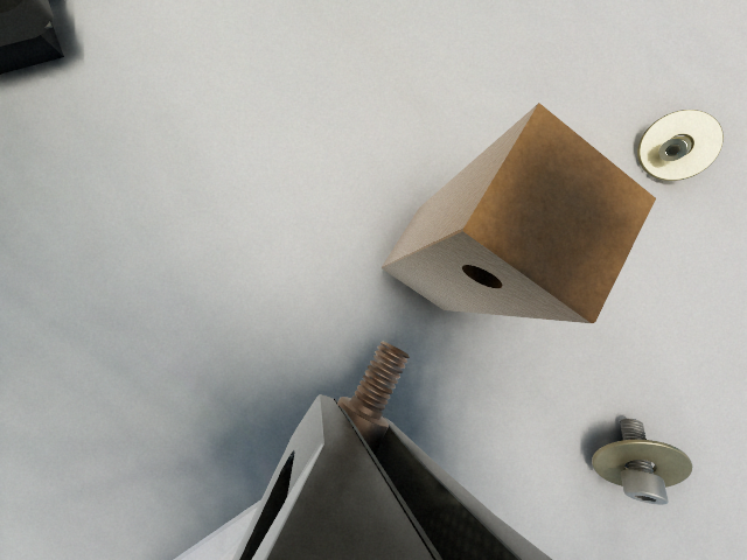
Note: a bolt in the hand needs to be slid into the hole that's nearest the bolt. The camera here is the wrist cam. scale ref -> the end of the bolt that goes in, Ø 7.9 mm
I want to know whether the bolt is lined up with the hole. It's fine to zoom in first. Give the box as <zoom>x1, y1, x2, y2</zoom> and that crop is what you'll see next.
<zoom>260, 170, 600, 510</zoom>
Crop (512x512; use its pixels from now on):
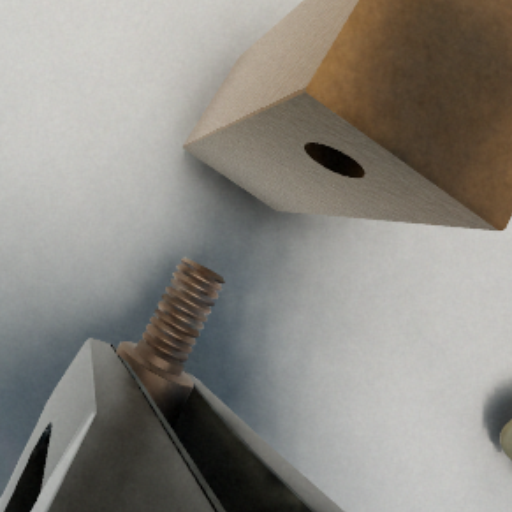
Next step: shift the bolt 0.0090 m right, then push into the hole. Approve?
No. Swing the bolt's tail end 5° left, pivoting on its leading end. Then make that move, and guide it straight in.
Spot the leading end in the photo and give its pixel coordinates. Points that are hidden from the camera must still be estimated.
(204, 267)
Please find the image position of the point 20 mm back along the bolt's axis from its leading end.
(145, 386)
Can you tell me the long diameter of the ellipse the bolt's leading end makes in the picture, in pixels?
51 px
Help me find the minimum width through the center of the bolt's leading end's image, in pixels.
1 px
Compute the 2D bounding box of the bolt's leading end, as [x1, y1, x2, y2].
[182, 255, 227, 279]
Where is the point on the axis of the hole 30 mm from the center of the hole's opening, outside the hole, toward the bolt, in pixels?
(239, 325)
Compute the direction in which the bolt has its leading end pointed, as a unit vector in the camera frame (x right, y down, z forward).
[0.46, -0.87, 0.17]
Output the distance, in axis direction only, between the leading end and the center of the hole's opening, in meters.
0.0254 m
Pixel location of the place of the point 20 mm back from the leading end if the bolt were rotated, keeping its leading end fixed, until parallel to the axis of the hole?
(136, 380)
